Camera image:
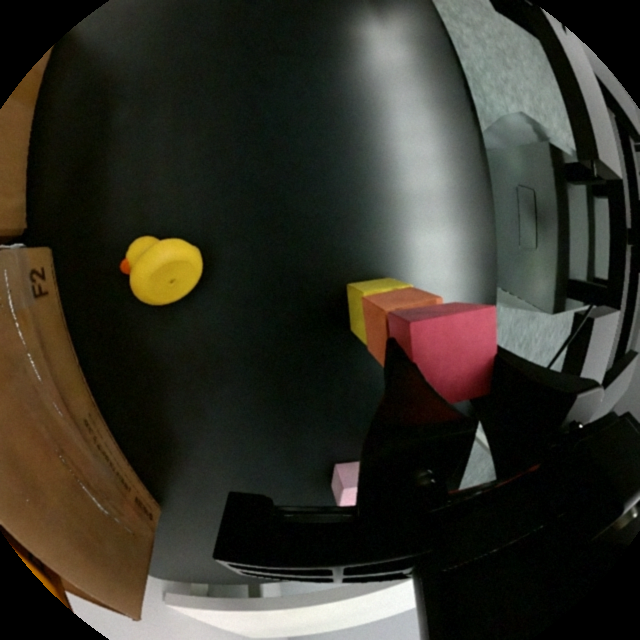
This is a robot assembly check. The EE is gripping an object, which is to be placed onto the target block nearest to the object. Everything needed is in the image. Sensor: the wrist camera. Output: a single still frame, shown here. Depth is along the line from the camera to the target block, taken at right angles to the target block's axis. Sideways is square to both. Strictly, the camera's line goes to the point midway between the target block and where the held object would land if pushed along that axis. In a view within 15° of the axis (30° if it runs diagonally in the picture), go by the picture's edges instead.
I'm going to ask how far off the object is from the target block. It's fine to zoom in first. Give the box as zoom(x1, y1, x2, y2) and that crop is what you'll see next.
zoom(360, 270, 530, 440)
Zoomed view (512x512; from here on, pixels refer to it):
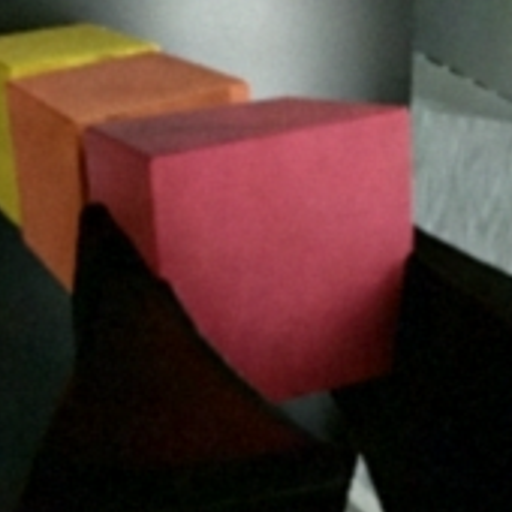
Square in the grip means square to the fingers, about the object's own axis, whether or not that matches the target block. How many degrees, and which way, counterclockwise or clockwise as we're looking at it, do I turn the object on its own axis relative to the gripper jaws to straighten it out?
5.4 degrees clockwise
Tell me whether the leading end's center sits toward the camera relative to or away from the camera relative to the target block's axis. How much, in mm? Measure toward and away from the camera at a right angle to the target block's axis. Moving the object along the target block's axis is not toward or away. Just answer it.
0 mm
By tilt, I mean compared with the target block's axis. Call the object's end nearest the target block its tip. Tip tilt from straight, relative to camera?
14.6° away from the camera.
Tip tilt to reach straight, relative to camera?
14.6° toward the camera.
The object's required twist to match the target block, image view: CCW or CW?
CCW
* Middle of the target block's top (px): (173,199)
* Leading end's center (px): (198,215)
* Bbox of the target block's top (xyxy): [71, 78, 255, 318]
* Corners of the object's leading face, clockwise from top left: (81,124), (289,94), (297,295), (100,334)
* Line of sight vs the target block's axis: 36.9°
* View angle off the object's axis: 24.4°
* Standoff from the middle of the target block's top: 7 mm
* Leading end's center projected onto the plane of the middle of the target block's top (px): (176,200)
